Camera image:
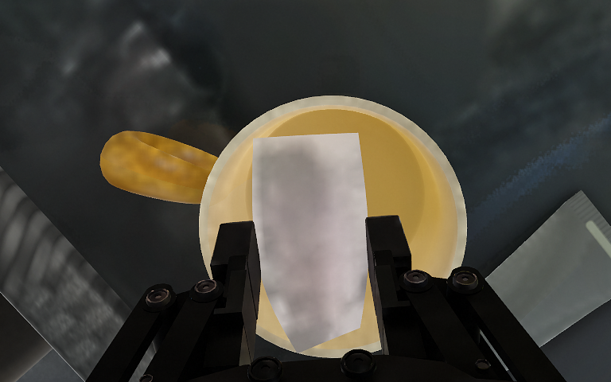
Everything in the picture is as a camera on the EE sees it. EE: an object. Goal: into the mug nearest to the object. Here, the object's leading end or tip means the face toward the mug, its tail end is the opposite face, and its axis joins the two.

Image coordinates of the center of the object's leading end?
(311, 256)
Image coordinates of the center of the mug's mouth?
(330, 231)
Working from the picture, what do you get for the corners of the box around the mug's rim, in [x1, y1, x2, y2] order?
[205, 105, 456, 350]
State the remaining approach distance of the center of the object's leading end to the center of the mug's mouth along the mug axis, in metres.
Can't tell exactly from nearly end-on: roughly 0.0350 to 0.0560 m. A look from the side would help.
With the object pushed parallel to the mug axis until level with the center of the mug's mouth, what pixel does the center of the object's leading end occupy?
(319, 218)
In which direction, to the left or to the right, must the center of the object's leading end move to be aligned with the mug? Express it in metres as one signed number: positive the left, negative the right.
-0.0041
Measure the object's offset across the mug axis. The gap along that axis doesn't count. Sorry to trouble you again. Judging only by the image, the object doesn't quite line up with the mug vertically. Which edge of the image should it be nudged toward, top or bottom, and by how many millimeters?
Bottom, 4.8 mm
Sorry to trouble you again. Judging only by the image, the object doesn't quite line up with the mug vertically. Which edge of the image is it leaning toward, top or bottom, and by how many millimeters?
Top, 4.8 mm
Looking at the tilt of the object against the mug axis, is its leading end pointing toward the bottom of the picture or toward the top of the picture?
down
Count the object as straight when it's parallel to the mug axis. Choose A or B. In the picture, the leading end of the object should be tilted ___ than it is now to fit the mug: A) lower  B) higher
B
